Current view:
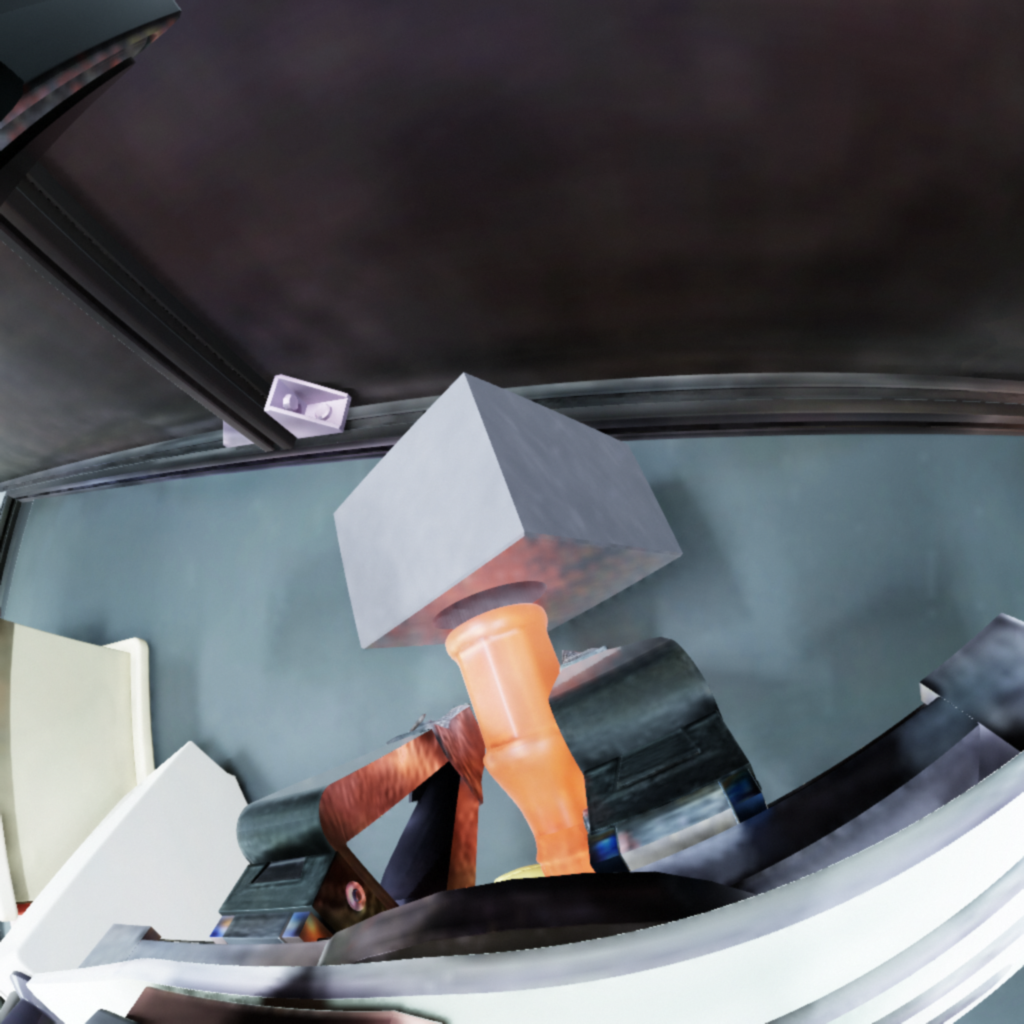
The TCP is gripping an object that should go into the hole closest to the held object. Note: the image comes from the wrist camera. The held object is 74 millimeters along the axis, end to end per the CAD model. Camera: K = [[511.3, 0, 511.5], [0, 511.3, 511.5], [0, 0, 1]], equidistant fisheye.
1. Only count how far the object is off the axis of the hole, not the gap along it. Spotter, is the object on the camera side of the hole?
No
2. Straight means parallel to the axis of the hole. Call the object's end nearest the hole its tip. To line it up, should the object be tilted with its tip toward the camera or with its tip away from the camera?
Tilt it 3° with its tip toward the camera.
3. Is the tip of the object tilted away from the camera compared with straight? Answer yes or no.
yes
